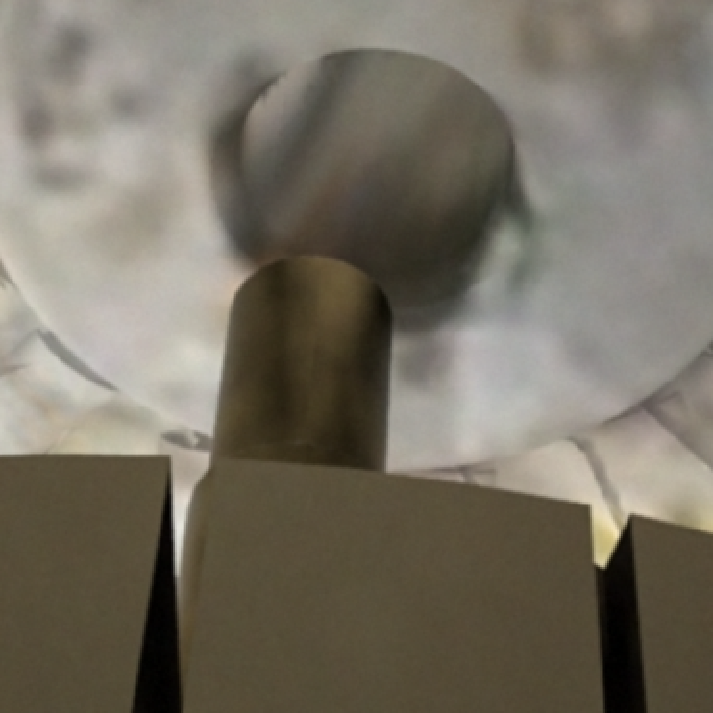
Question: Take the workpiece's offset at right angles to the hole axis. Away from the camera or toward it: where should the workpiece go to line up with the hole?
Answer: Toward it
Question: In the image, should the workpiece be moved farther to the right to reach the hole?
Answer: Yes
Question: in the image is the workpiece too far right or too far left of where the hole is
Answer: too far left
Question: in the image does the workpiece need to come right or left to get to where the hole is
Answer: right
